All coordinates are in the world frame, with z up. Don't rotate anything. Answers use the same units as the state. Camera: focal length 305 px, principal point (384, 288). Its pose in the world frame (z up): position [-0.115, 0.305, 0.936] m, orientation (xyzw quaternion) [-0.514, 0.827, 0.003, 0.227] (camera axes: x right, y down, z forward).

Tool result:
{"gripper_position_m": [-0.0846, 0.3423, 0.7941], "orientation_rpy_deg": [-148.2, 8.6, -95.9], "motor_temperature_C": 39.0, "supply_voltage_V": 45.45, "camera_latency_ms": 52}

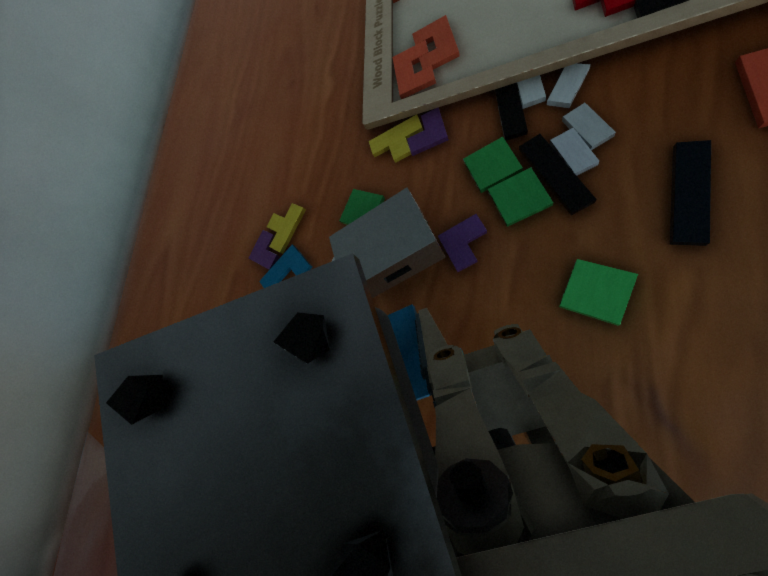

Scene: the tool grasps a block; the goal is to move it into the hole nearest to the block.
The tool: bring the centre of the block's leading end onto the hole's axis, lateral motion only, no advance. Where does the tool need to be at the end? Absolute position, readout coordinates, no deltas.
[-0.0849, 0.3368, 0.7927]
